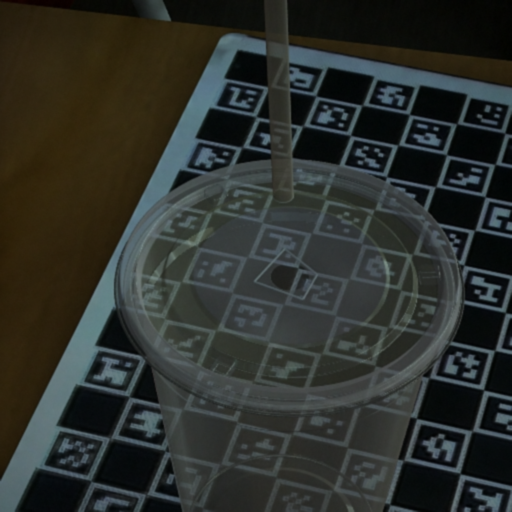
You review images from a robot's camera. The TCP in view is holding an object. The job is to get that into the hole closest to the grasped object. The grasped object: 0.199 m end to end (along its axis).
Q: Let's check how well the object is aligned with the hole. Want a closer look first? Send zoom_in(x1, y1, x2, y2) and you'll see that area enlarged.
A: zoom_in(150, 90, 380, 320)
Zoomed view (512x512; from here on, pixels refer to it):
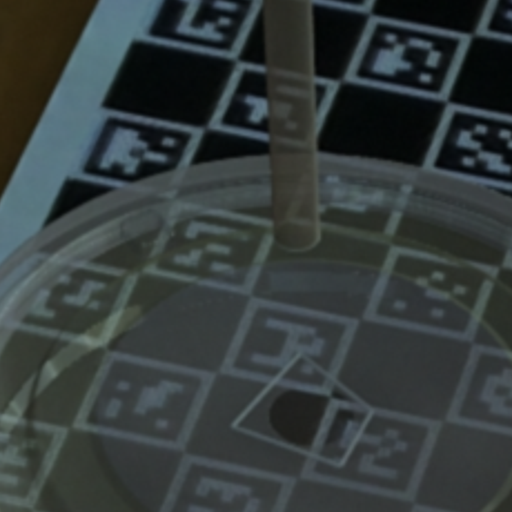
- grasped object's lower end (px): (296, 235)
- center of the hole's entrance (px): (301, 407)
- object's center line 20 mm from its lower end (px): (292, 119)
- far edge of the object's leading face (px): (297, 218)
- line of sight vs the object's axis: 45°
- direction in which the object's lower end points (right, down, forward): [0.04, 0.68, 0.73]
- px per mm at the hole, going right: 7.7
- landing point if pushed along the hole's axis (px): (287, 411)
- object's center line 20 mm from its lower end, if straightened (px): (302, 116)
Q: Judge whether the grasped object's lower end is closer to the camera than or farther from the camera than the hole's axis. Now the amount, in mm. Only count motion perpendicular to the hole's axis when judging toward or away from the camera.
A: 0.9 mm closer
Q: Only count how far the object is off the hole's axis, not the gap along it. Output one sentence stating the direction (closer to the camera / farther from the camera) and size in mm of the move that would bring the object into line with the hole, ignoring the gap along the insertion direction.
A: Move it 0.9 mm farther from the camera.
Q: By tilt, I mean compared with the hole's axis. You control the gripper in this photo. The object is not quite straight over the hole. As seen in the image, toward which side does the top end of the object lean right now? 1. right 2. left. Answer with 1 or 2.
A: 2
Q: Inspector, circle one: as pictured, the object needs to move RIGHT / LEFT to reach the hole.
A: Right
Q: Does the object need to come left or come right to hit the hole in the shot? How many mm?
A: Right, 1.8 mm
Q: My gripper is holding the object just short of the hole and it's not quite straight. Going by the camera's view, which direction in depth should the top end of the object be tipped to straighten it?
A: Away from the camera
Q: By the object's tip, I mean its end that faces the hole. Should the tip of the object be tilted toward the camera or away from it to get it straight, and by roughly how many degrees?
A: Toward the camera, 2°
